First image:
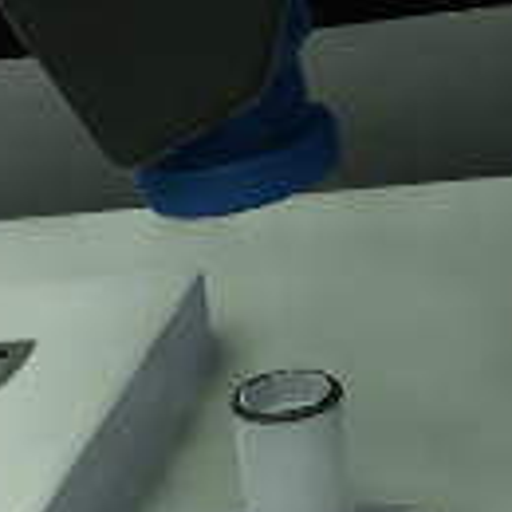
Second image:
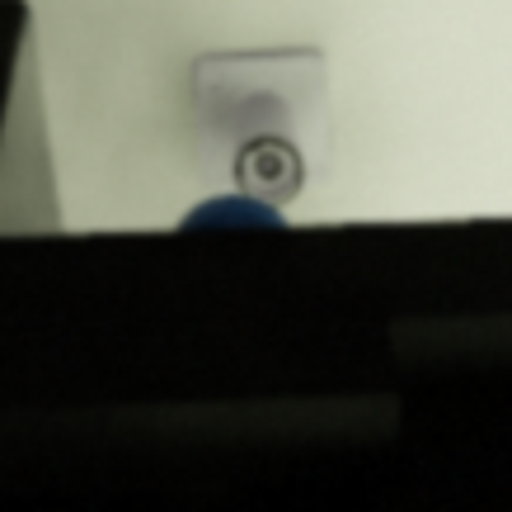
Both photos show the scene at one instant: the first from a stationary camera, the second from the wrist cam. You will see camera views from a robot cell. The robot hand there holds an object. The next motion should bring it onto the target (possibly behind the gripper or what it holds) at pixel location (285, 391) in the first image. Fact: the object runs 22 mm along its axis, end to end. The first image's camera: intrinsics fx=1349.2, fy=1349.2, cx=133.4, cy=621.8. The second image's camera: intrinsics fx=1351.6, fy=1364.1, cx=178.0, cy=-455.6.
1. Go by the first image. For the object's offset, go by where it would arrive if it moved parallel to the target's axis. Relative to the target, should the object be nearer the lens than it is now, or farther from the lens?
Nearer

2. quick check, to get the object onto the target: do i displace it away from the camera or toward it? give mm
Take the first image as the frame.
toward the camera, 5.4 mm

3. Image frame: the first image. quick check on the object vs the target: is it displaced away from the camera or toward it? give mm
away from the camera, 5.4 mm

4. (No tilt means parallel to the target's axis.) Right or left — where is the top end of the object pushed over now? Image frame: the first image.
It is pushed over to the left.

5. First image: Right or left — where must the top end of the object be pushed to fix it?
It must be pushed to the right.

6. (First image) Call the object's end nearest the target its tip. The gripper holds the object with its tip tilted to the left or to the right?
The tip is tilted to the right.

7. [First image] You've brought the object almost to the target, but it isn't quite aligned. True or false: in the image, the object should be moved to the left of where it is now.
False

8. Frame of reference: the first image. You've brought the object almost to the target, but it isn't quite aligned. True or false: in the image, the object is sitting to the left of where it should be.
True
